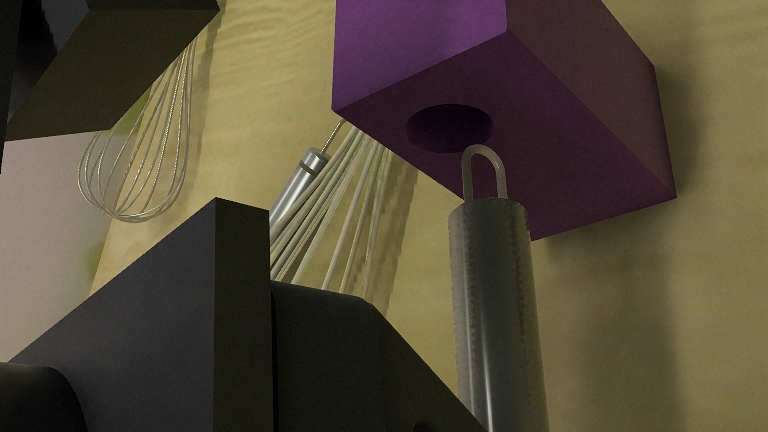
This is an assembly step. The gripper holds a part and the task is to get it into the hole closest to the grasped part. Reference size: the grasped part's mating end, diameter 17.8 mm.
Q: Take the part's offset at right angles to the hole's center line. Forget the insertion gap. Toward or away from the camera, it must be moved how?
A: Toward the camera
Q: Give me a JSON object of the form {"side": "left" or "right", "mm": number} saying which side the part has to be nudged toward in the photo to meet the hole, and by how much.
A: {"side": "left", "mm": 7.4}
